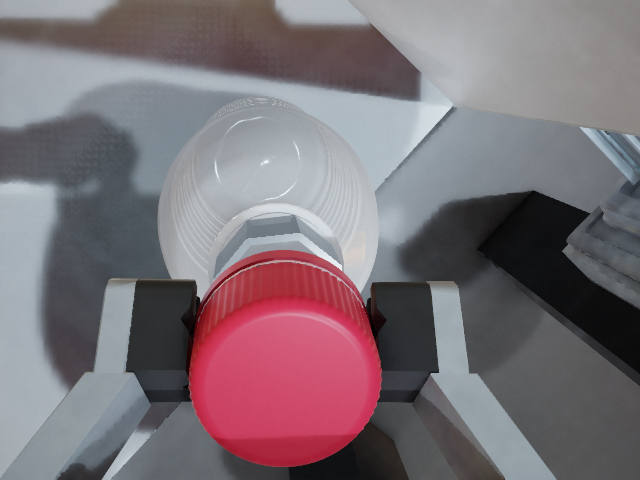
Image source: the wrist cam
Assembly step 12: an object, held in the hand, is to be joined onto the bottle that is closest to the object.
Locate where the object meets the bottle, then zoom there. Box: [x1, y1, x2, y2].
[130, 190, 410, 470]
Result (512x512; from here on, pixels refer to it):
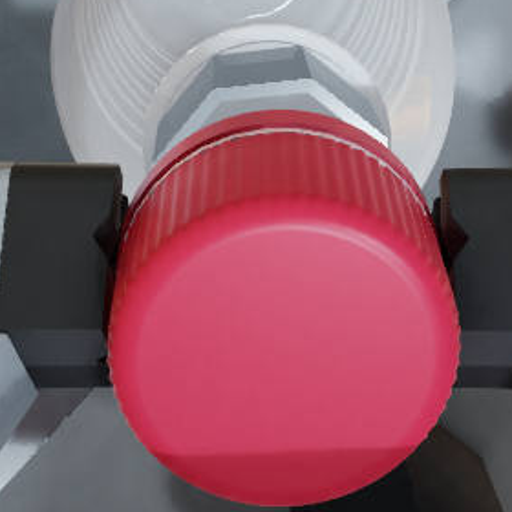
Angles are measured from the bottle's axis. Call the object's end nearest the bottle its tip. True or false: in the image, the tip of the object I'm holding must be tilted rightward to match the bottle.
False
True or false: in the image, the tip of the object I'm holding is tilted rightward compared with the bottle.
True
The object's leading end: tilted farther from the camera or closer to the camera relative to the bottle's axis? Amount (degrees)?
closer, 5°
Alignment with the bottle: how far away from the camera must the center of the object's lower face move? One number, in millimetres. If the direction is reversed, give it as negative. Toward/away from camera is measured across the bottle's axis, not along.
-4.3
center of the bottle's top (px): (275, 197)
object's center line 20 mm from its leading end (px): (285, 356)
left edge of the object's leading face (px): (122, 277)
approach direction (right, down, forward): [-0.10, -0.22, 0.97]
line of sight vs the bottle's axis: 18°
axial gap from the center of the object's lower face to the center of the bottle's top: 6.1 mm
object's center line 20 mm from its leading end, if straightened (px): (289, 337)
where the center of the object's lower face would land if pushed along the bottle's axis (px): (276, 236)
